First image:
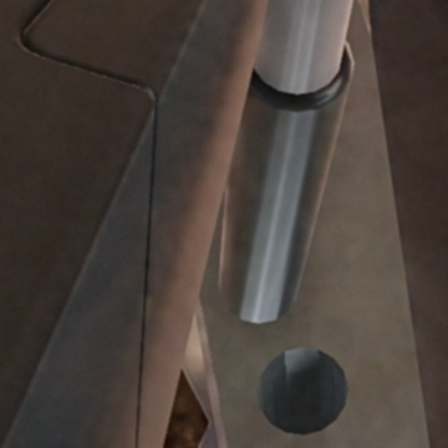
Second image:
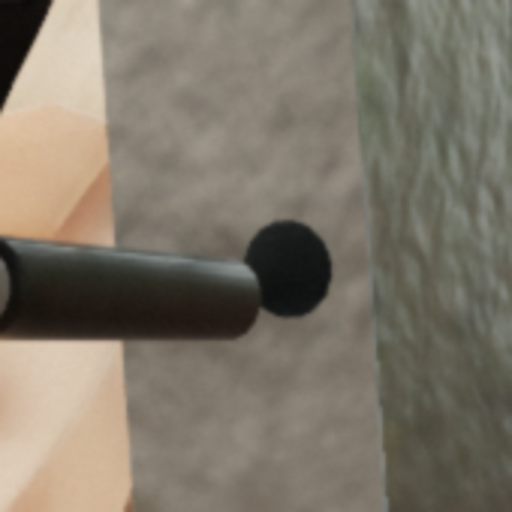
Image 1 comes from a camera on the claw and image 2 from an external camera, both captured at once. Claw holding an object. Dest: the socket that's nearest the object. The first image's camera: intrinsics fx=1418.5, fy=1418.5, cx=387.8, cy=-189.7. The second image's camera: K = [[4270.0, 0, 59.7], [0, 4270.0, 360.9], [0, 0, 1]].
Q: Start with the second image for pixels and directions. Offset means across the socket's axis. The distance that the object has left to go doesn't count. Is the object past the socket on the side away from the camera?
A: No
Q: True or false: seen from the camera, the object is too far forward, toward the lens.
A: True
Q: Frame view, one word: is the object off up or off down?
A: down
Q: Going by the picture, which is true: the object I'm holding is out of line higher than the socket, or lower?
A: lower
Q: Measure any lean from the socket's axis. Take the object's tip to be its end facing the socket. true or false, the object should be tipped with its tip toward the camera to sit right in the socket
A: false
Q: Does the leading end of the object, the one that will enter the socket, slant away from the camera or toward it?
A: toward
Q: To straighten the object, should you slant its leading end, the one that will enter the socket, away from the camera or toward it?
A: away
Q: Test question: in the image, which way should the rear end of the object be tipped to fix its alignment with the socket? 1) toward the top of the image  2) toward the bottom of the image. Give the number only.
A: 2
